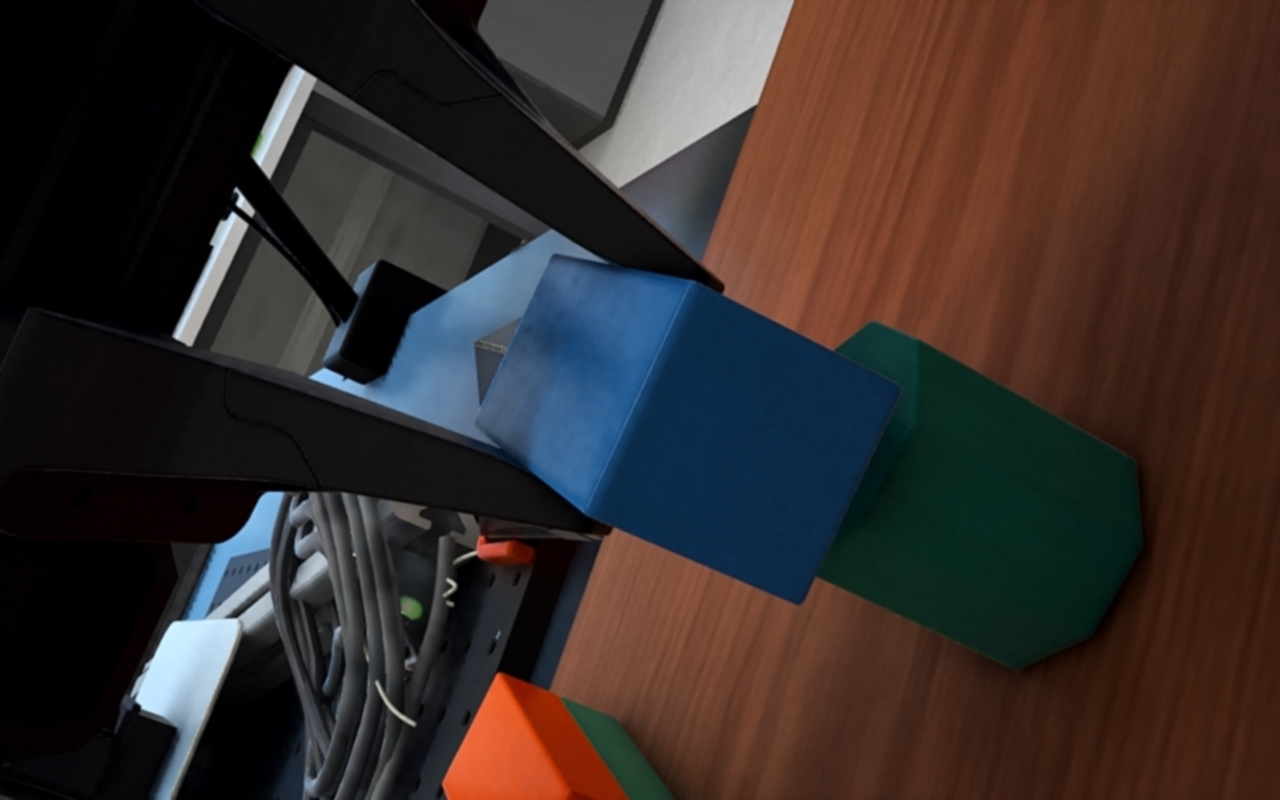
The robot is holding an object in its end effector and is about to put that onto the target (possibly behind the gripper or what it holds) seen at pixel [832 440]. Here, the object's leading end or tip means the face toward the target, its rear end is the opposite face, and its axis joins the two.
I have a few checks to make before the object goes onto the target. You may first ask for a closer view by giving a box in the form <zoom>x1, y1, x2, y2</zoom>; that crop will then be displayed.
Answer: <zoom>470, 160, 1110, 800</zoom>
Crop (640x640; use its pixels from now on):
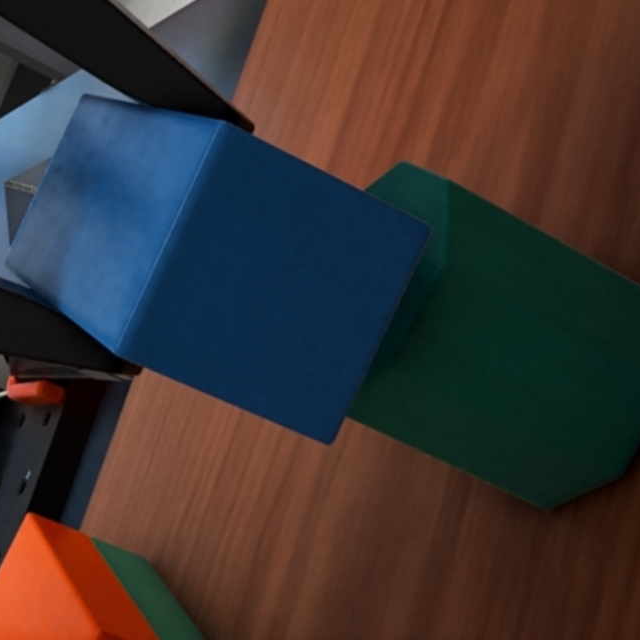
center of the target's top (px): [362, 280]
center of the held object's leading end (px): [285, 291]
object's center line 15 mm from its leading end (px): [190, 247]
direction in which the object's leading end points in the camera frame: [0.85, 0.40, 0.35]
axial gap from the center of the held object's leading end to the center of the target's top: 11.5 mm
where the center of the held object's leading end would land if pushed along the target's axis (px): [353, 325]
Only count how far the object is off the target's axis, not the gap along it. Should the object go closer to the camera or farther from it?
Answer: Farther
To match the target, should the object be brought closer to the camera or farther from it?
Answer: Farther
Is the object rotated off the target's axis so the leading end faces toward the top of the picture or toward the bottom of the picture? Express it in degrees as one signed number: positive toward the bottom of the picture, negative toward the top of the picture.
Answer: -1
